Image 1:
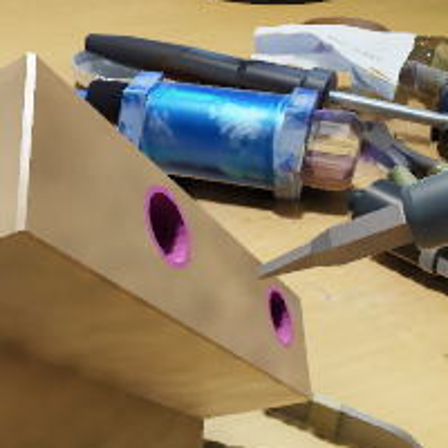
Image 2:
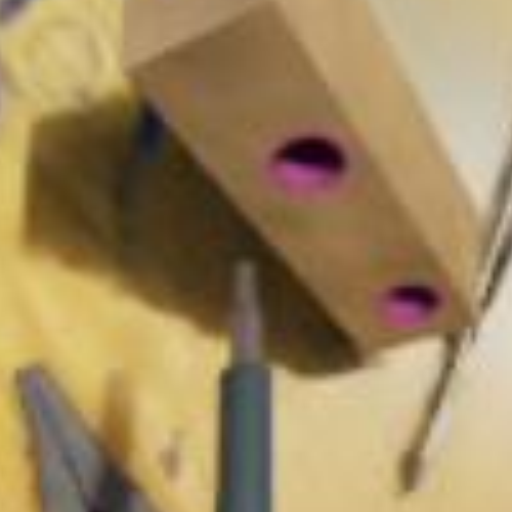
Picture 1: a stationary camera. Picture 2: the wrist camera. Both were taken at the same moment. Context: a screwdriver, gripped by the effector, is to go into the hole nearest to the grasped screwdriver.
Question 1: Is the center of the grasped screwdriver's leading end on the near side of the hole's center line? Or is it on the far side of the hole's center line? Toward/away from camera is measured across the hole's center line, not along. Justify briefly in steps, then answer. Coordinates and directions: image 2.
Image 2: leading end at x=246, y=263, hole at x=308, y=163
Image 1: leading end at x=259, y=272, hole at x=169, y=226
Let g be the gap along the axis, d the offset away from image 2's camera, and s the offset to the right in image 2
s ≈ -8.2 mm
In image 2 it looks 12.4 mm out along the axis: 0.77 g + 0.64 d + 0.02 s = 12.4
In image 1 it looks 8.5 mm across the axis (down is positive): 0.9 d - 0.43 s = 8.5
Solving: g = 11.7 mm, d = 5.5 mm
=> far side
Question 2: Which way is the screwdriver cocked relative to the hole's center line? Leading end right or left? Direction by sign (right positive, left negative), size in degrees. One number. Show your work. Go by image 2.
Leading end at x=246, y=263
30 mm back along its center line: x=244, y=459
If it were straight, that would be at x=238, y=463
The difference has a component of 5.9 px right
At about 7.74 px/mm, that's 5.9 / 7.74 = 0.8 mm
Its tail end leans asin(0.8 / 30) = 2° that way, so its leading end points left
=> -2
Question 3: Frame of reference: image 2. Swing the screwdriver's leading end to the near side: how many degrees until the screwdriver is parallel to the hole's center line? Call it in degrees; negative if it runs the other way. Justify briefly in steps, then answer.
Leading end at x=246, y=263
30 mm back along its center line: x=244, y=459
If it were straight, that would be at x=238, y=463
The difference has a component of 3.4 px to the near side
At about 3.27 px/mm, that's 3.4 / 3.27 = 1.0 mm
Its tail end leans asin(1.0 / 30) = 2° that way, so its leading end points to the far side
=> 2
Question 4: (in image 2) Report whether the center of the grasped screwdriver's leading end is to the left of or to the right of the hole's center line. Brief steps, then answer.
Leading end at x=246, y=263, hole at x=308, y=163
Gap along the axis ≈ 11.7 mm
Pushed straight in, it lands at x=248, y=191
Its miss has a component of 59.3 px left
Scale that way ≈ 7.25 px/mm
Offset = 59.3 / 7.25 = 8.2 mm
=> left
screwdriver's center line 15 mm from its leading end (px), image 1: x=386, y=229
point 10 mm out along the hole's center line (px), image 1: x=237, y=202
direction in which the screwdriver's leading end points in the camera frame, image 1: [-0.84, 0.26, 0.48]
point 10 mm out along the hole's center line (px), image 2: x=307, y=226
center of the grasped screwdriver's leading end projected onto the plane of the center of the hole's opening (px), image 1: x=175, y=297
